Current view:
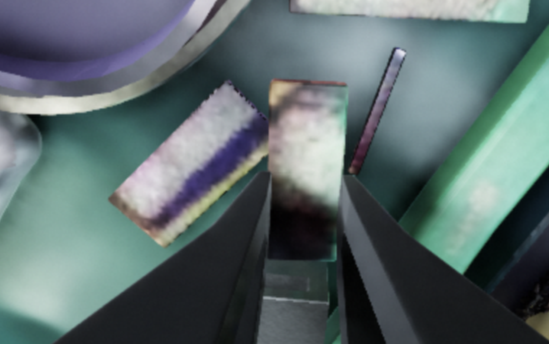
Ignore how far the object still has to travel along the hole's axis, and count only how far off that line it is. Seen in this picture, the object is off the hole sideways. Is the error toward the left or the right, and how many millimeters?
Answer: Toward the right, 6.7 mm
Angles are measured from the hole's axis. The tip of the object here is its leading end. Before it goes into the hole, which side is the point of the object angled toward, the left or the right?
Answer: It's angled toward the right.
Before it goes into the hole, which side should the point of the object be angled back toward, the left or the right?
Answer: It should be angled back toward the left.
